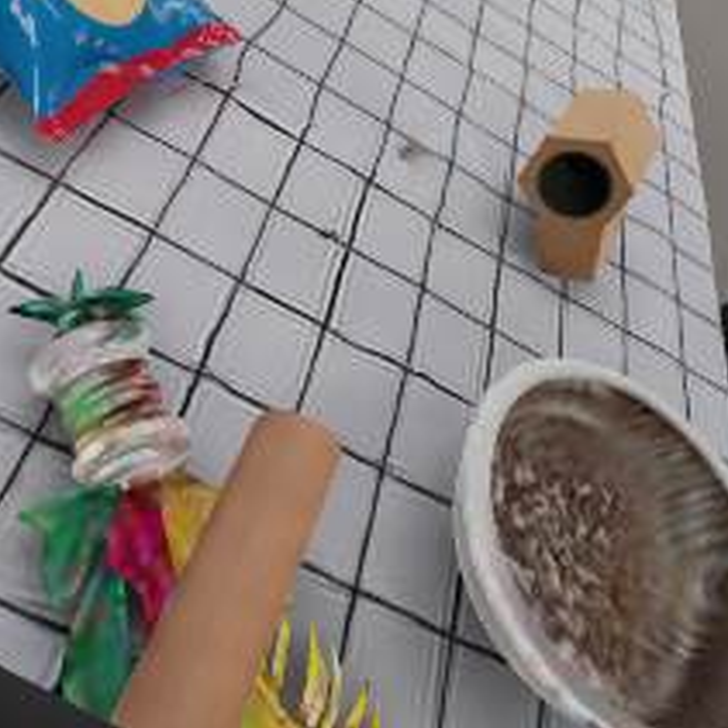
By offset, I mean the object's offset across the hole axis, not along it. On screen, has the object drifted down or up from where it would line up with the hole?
Up
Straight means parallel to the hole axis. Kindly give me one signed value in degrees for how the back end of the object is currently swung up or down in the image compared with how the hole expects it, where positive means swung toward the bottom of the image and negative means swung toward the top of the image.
+8°
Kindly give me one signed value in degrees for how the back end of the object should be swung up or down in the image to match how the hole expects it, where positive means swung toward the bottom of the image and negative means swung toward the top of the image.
-8°
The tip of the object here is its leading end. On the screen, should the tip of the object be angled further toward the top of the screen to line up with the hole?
No
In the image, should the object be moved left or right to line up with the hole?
Right
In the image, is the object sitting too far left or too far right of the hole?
Left
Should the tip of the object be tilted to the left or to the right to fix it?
The tip should be tilted to the right.
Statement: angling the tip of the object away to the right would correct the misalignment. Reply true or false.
true
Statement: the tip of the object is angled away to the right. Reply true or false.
false
